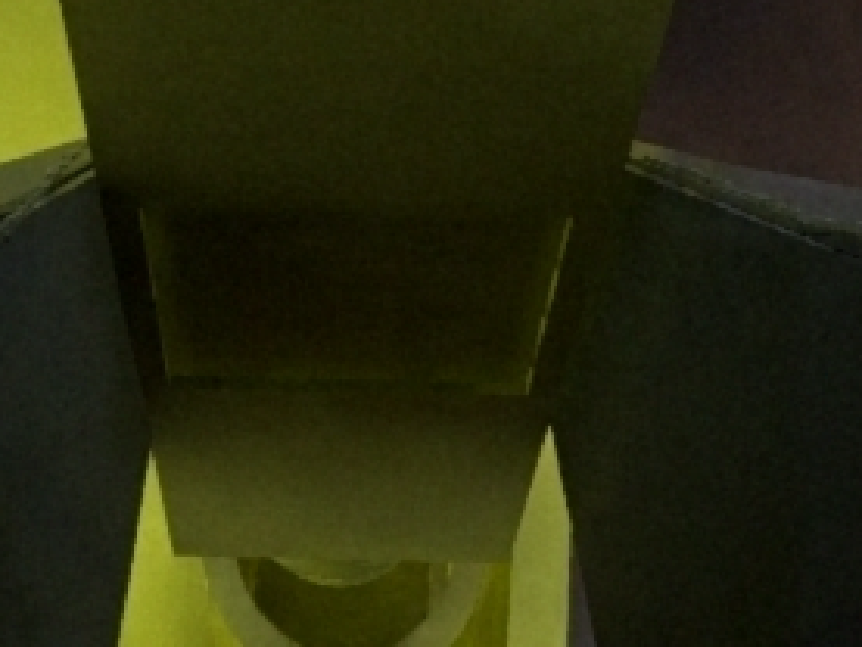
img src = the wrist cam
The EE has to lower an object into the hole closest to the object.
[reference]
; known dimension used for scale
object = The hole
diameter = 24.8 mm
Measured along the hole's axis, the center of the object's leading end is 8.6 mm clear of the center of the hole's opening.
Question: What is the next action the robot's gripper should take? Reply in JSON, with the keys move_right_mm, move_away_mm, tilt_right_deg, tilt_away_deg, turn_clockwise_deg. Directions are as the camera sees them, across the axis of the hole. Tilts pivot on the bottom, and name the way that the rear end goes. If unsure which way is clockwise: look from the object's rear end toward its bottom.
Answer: {"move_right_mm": 0.8, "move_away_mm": -1.6, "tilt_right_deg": 0, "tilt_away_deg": 1, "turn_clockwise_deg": 0}

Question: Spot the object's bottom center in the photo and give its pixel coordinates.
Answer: (339, 483)

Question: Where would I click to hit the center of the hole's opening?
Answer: (344, 528)

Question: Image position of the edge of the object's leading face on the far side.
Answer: (344, 386)

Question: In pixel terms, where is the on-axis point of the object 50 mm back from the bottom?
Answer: (347, 269)

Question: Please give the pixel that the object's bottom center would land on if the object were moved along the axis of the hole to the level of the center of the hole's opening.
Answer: (338, 513)

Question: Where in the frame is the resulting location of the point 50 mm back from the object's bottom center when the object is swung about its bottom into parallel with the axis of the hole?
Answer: (348, 256)
